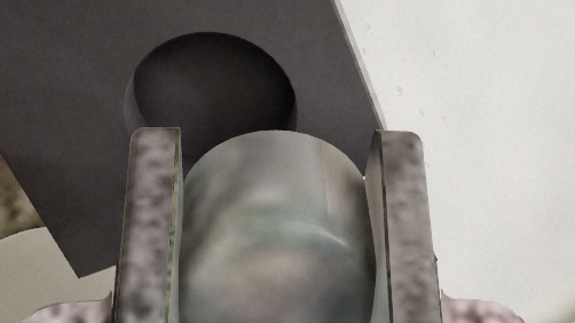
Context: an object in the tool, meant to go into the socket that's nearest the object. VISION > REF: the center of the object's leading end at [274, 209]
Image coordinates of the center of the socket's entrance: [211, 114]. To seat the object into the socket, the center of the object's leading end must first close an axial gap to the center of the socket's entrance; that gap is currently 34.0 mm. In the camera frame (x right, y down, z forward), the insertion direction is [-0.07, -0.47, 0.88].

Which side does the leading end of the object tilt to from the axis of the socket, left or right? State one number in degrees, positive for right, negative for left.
-1

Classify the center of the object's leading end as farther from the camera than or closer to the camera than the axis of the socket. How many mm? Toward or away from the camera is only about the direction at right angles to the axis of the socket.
1 mm farther

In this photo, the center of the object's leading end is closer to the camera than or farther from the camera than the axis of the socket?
farther

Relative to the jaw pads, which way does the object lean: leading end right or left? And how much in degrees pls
1° right

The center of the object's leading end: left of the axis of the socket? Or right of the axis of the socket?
right

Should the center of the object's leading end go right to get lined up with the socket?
no

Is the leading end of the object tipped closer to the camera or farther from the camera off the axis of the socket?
closer

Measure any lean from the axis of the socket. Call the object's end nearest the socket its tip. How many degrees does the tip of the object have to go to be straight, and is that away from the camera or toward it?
9°, away from the camera
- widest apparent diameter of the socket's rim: 174 px
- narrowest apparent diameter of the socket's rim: 157 px
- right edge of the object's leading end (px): [368, 214]
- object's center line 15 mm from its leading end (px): [276, 272]
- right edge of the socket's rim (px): [297, 121]
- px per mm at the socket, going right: 5.2
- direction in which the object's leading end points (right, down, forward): [-0.07, -0.60, 0.80]
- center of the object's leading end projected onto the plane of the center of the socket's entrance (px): [274, 123]
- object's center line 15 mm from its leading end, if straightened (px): [275, 259]
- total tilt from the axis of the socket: 9°
